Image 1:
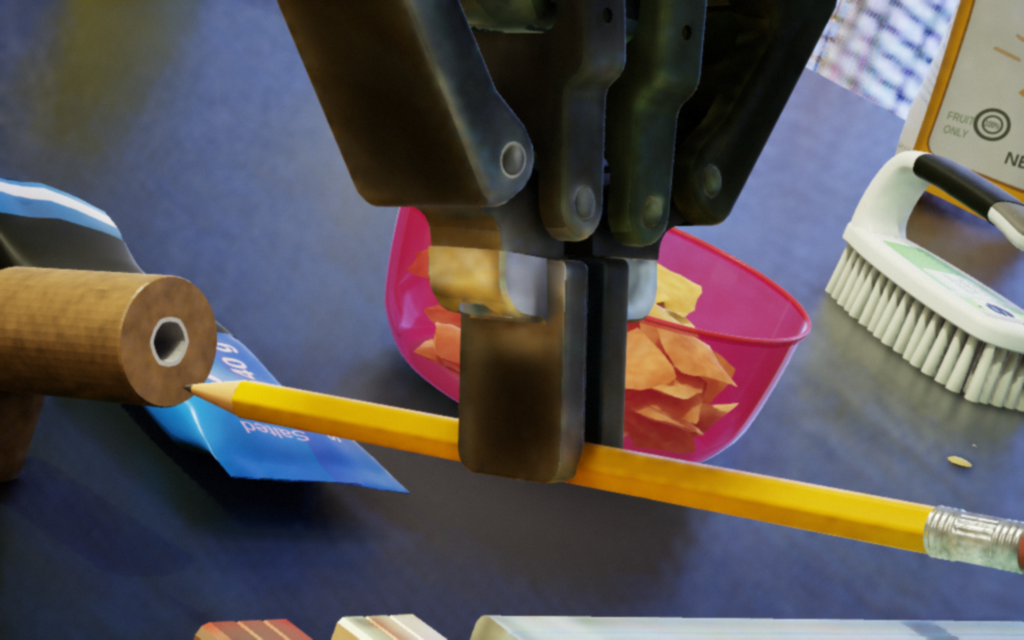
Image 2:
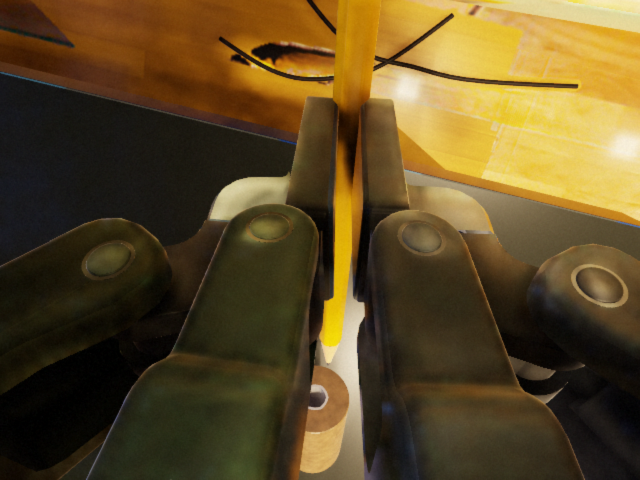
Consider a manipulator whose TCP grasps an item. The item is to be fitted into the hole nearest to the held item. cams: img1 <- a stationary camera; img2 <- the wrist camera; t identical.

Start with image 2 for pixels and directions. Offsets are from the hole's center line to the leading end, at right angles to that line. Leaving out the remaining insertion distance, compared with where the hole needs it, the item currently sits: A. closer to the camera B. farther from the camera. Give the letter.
B
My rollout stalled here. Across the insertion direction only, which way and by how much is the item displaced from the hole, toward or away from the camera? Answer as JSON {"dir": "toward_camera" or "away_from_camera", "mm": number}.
{"dir": "away_from_camera", "mm": 8.2}
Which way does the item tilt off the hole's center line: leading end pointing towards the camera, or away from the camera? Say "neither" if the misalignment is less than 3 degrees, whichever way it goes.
Towards
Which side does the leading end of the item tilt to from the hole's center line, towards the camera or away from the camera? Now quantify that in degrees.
Towards, 3.7 degrees
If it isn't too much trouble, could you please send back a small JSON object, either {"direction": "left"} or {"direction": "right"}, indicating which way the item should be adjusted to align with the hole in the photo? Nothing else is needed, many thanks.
{"direction": "left"}
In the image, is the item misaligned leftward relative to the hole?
No
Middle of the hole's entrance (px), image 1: [169, 341]
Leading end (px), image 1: [183, 387]
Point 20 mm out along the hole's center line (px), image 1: [242, 347]
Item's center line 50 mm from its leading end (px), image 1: [376, 424]
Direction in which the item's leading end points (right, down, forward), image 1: [-0.76, -0.11, 0.64]
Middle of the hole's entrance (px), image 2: [314, 396]
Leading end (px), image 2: [328, 365]
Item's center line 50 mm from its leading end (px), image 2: [336, 268]
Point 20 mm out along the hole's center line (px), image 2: [316, 370]
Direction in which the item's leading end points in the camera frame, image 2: [-0.03, 0.76, 0.65]
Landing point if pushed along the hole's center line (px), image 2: [326, 376]
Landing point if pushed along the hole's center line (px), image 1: [151, 384]
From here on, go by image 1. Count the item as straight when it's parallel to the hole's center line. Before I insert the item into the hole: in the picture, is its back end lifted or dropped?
Dropped
